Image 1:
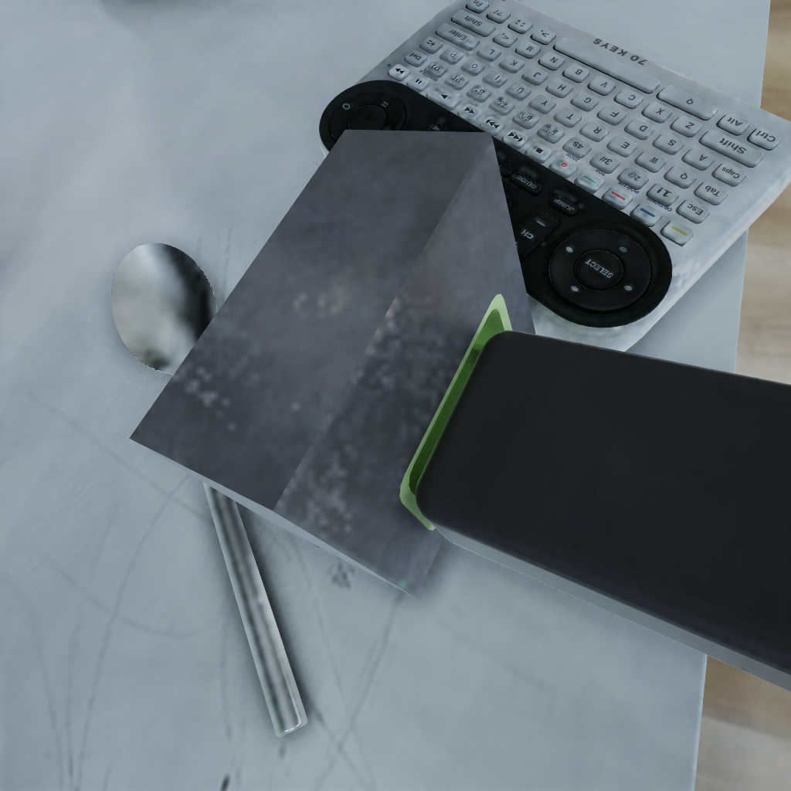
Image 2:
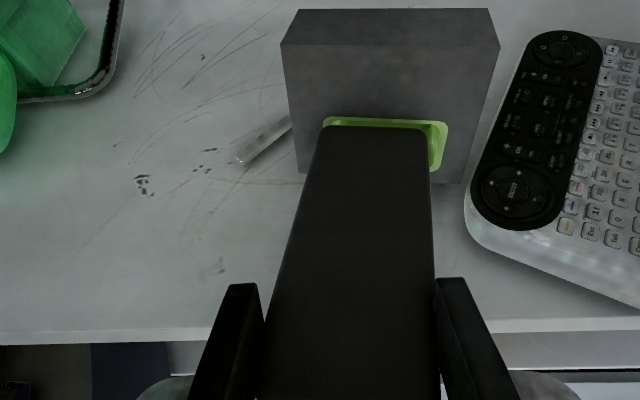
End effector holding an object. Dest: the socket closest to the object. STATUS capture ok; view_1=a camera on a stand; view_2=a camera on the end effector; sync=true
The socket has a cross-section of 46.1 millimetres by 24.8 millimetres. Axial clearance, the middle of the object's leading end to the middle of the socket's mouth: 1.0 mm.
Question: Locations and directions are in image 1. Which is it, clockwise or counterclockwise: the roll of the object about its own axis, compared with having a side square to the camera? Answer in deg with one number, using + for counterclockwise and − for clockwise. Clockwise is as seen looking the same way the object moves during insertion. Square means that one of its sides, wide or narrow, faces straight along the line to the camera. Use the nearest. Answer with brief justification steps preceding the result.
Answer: Across its leading end, its midline runs from (422,512) to (497,355)
Square to the camera, that would run from (434,517) to (488,343)
So it's rolled about 20° clockwise
So: -20
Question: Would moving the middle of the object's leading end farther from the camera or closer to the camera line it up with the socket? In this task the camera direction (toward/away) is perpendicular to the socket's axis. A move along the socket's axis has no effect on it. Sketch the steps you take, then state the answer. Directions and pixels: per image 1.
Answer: Image 1: leading end at (461,430), socket at (466,413)
Image 2: leading end at (372,145), socket at (382,145)
Let g be the gap along the axis, d the offset away from image 1's camera, and s the offset downward in image 1
s ≈ 3.9 mm
In image 1 it looks 0.1 mm out along the axis: 0.93 g + 0.38 d - 0.01 s = 0.1
In image 2 it looks 0.3 mm out along the axis: 0.63 g + 0.73 d + 0.29 s = 0.3
Solving: g = 0.9 mm, d = -2.0 mm
So: farther
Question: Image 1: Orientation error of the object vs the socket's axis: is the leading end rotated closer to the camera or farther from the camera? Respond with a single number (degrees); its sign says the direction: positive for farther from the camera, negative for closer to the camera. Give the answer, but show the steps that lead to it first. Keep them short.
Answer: If it were straight, the object would be seen about 68° from end-on
It's seen about 67° from end-on
Its back end leans 68 - 67 = 1° closer to the camera, so its leading end points farther from the camera
So: 1
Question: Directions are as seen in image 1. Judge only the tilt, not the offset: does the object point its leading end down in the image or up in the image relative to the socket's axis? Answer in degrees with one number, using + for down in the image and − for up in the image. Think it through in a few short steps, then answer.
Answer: Leading end at (461,430)
50 mm back along its center line: (710,508)
If it were straight, that would be at (710,510)
The difference has a component of 2.9 px up in the image
At about 5.6 px/mm, that's 2.9 / 5.6 = 0.5 mm
Its back end leans asin(0.5 / 50) = 1° that way, so its leading end points down in the image
So: 1
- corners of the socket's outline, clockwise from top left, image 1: (495,300), (513,360), (438,521), (404,483)
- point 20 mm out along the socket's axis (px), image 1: (551,439)
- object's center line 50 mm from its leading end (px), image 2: (362,233)
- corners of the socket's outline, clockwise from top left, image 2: (329,119), (441,124), (432,169), (331,163)
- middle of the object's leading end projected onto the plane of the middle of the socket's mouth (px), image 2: (372,144)
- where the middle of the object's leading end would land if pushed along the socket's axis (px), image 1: (458,428)
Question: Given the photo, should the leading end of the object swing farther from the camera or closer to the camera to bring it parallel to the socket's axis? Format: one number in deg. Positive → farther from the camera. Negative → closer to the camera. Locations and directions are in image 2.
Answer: -1
